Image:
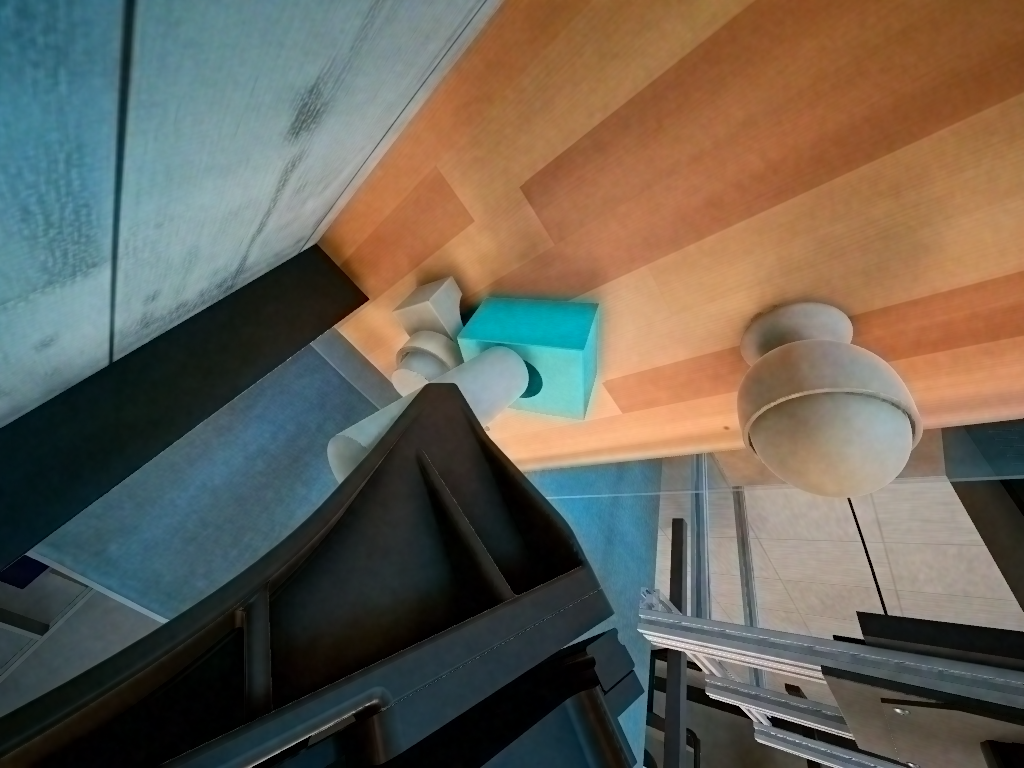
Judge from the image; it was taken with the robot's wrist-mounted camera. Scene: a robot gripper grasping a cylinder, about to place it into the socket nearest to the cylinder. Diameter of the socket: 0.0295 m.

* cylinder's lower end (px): (503, 373)
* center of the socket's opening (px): (515, 378)
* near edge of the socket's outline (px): (525, 360)
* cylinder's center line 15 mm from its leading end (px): (487, 384)
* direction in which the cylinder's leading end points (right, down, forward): [0.48, -0.38, 0.79]
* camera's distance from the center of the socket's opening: 18.5 cm
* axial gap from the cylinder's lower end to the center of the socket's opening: 5.1 mm
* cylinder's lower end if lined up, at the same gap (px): (512, 384)
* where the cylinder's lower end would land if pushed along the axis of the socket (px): (507, 366)

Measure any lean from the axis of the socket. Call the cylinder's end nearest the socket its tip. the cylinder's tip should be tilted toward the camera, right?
yes

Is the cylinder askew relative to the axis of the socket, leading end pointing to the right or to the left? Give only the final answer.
right

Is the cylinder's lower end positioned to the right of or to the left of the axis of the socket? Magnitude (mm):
6.9 mm left

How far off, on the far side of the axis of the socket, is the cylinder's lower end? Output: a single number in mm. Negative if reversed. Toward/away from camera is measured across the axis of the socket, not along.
-5.0

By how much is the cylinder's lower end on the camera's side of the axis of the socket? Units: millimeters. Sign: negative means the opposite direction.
5.0
